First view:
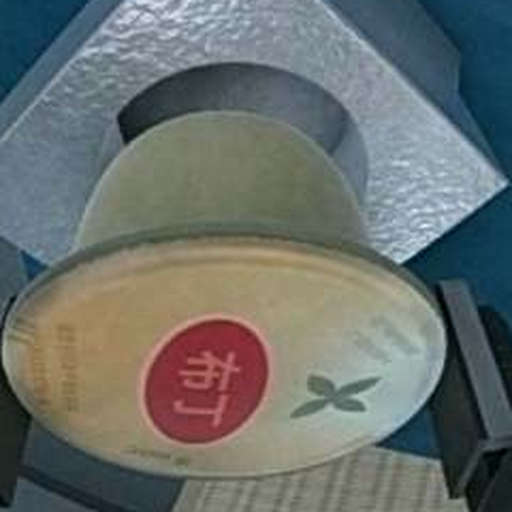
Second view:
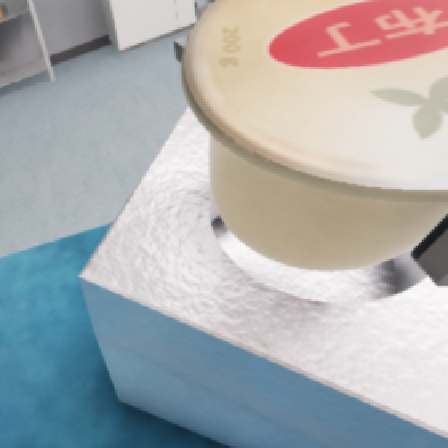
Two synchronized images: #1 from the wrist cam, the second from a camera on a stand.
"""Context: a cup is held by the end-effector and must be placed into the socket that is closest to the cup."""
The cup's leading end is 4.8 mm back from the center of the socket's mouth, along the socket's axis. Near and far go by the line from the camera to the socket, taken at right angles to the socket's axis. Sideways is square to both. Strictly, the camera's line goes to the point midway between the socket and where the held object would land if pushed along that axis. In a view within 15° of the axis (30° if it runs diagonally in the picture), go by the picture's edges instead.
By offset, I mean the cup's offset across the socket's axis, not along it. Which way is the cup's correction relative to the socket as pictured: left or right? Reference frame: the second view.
Right
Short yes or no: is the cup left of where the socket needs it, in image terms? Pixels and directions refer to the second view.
Yes
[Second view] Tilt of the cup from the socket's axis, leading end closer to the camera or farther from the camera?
Farther
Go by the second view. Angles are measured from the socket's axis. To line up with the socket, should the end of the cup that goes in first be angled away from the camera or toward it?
toward
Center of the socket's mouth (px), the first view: [233, 183]
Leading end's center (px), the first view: [222, 205]
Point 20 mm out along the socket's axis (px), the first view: [234, 242]
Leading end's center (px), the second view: [310, 195]
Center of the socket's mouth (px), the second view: [319, 209]
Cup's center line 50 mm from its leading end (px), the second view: [384, 39]
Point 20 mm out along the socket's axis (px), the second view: [344, 163]
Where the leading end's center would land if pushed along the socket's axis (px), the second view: [305, 205]
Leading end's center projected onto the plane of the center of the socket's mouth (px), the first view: [222, 192]
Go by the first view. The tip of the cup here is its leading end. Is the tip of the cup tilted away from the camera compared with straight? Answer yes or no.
no
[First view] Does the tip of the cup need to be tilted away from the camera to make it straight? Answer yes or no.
yes
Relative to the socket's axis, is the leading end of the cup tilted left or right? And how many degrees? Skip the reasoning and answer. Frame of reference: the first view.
Left, 0.7 degrees
